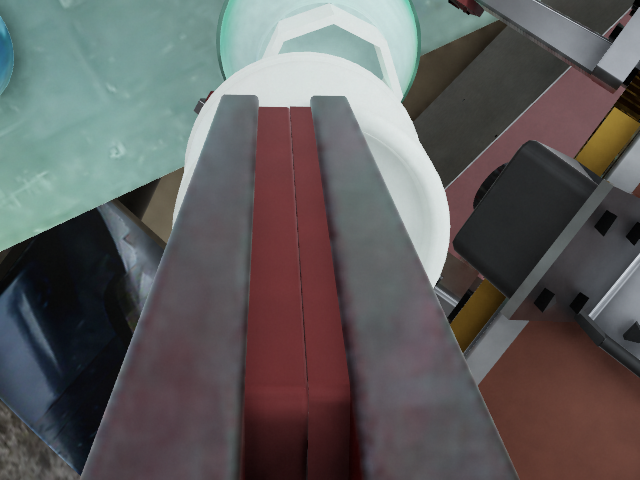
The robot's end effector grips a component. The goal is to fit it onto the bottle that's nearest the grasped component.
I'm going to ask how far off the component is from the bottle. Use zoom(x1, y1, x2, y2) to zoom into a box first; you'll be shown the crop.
zoom(130, 0, 510, 380)
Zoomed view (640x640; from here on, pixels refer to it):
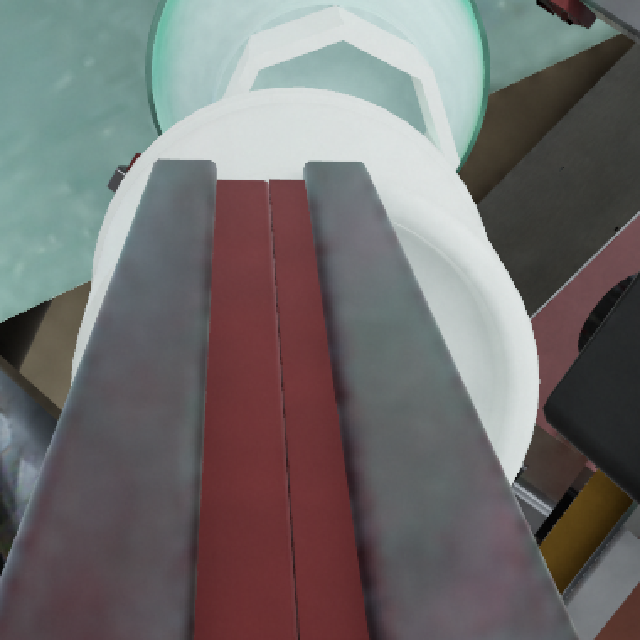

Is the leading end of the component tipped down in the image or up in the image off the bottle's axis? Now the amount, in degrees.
down, 1°

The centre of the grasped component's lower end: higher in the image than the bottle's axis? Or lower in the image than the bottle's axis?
lower

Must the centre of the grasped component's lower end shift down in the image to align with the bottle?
no
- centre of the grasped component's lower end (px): [291, 280]
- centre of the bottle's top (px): [334, 154]
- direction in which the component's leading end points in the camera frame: [-0.06, -0.38, 0.92]

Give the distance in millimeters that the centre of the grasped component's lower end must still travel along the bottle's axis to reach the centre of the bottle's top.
Hard to tell from nearly end-on: about 29 to 43 mm. A side view would help.
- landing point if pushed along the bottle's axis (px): [286, 185]
